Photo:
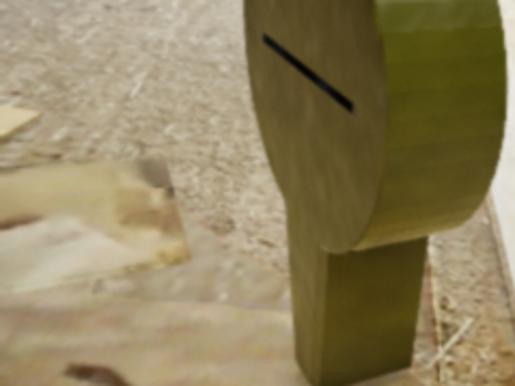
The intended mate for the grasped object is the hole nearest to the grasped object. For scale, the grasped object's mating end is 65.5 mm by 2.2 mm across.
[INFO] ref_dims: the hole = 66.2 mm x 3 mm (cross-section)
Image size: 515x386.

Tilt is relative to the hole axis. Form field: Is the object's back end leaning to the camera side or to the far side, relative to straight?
The back end leans 8° to the far side.

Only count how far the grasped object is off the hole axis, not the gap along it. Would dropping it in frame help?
No

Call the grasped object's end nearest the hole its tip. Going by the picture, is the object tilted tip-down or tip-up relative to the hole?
tip-down

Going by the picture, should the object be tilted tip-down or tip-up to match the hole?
tip-up

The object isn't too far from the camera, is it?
Yes, it is.

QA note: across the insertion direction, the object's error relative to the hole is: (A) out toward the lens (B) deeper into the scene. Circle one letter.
B

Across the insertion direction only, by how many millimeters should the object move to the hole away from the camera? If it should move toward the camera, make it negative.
-6.6 mm
